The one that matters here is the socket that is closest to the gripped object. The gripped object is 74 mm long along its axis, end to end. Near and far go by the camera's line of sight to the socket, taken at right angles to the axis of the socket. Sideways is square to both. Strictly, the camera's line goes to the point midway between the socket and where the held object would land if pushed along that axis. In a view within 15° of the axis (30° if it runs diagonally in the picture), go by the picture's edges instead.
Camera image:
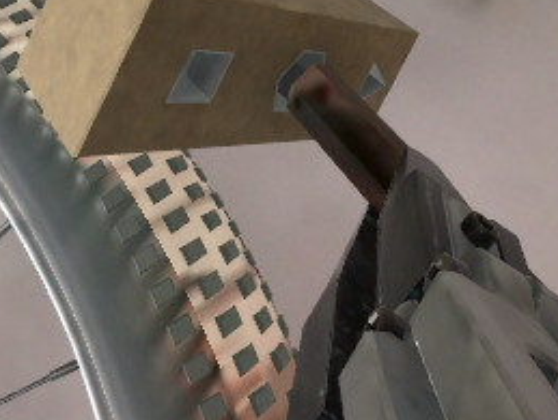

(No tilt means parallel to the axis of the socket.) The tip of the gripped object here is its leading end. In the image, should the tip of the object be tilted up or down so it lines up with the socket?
down
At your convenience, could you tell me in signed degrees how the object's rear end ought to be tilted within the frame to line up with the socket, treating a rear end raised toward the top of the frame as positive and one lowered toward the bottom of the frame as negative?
+4°
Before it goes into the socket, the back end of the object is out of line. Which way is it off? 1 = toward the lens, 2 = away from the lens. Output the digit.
2
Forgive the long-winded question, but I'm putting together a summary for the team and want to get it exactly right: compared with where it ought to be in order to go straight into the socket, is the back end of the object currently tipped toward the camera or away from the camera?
Away
